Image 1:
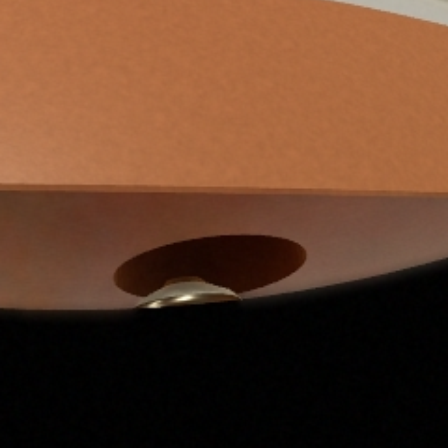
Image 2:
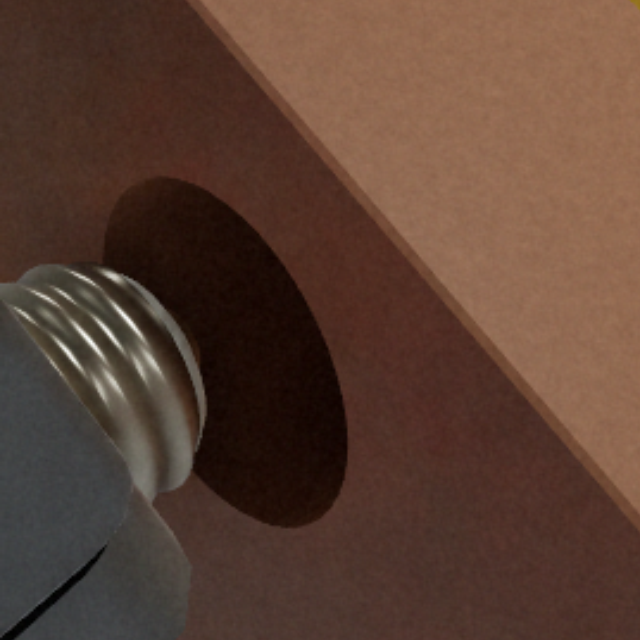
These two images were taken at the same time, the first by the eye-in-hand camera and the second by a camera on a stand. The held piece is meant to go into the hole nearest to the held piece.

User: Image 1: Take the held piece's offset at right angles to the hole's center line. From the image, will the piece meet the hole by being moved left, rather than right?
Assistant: No

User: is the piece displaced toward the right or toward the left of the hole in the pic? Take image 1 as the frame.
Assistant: toward the left

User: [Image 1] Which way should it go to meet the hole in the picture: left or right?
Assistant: Right

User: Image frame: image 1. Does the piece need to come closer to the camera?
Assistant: Yes.

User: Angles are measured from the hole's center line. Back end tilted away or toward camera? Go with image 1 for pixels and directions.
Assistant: away

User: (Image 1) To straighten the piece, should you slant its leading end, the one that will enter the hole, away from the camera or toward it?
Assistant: away

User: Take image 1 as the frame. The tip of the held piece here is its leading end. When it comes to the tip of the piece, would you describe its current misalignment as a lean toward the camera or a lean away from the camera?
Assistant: Toward
